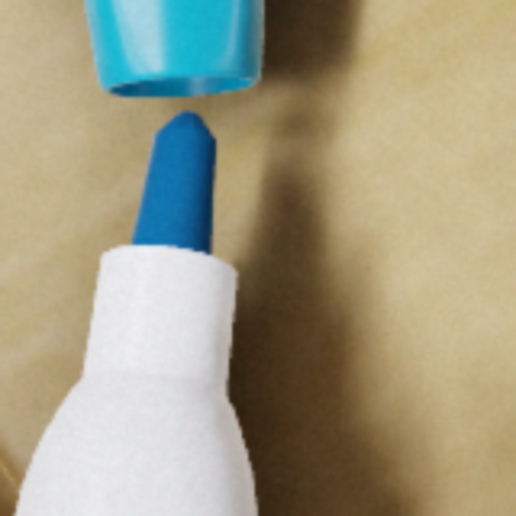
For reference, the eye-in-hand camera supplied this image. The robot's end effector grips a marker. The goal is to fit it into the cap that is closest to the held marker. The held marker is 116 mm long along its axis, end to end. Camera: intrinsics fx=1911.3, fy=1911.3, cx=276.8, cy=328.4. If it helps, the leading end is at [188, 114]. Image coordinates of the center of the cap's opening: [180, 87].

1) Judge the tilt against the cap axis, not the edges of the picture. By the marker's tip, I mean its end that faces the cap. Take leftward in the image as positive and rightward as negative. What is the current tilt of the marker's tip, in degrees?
-10°
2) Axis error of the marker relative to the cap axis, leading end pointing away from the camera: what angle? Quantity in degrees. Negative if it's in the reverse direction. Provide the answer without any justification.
15
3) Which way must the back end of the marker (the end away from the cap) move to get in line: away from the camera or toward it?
Away from the camera
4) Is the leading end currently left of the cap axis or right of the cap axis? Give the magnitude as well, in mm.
0.5 mm right
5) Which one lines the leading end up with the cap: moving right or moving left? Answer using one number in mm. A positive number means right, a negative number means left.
-0.5
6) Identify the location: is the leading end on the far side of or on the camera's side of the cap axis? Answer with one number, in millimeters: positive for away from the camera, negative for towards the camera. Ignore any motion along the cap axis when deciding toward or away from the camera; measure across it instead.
-2.9
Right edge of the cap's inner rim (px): [252, 82]
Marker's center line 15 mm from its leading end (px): [164, 306]
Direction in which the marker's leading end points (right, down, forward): [0.11, -0.96, 0.26]
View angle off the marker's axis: 69°
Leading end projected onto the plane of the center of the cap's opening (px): [186, 81]
